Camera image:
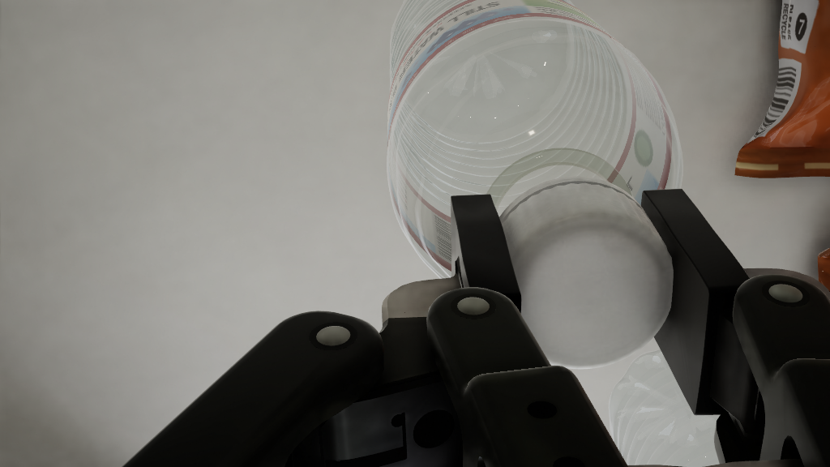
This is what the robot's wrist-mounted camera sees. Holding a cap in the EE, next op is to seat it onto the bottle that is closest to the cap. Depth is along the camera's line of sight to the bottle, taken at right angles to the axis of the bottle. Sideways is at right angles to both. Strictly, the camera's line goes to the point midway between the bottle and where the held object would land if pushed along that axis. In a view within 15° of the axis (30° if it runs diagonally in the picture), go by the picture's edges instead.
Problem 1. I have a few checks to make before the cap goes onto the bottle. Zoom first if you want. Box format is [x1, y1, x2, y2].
[380, 0, 750, 370]
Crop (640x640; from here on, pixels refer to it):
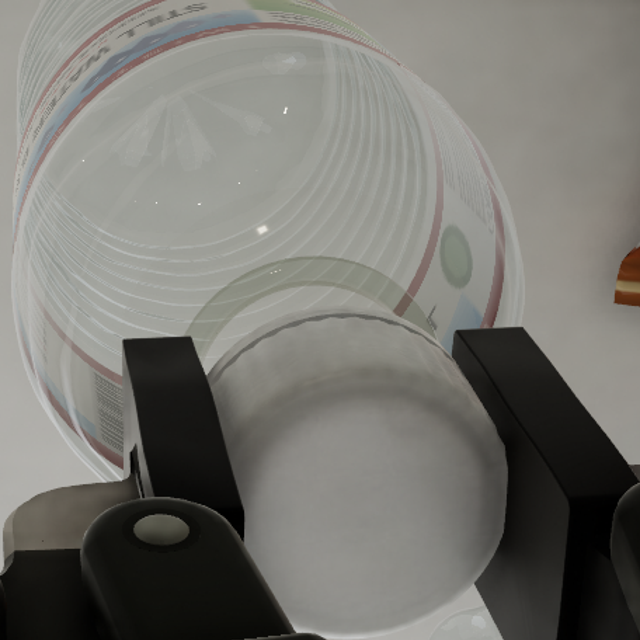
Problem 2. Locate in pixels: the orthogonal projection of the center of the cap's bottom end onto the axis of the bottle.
[337, 458]
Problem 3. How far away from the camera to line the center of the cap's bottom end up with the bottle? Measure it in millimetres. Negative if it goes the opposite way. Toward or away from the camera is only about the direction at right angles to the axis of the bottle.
2
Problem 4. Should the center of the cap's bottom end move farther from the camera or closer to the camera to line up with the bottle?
Farther
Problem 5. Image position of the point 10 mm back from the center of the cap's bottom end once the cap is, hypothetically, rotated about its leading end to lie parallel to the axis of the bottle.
[348, 484]
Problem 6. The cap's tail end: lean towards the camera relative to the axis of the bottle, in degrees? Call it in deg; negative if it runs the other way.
-1
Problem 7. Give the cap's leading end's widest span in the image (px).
295 px
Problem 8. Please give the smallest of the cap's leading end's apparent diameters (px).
261 px
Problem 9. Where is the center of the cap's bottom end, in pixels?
[330, 442]
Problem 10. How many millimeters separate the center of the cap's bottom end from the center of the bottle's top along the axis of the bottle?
18 mm
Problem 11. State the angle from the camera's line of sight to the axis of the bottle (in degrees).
23 degrees
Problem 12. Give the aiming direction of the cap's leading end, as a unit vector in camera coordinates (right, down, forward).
[-0.03, -0.38, 0.92]
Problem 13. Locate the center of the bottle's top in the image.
[308, 391]
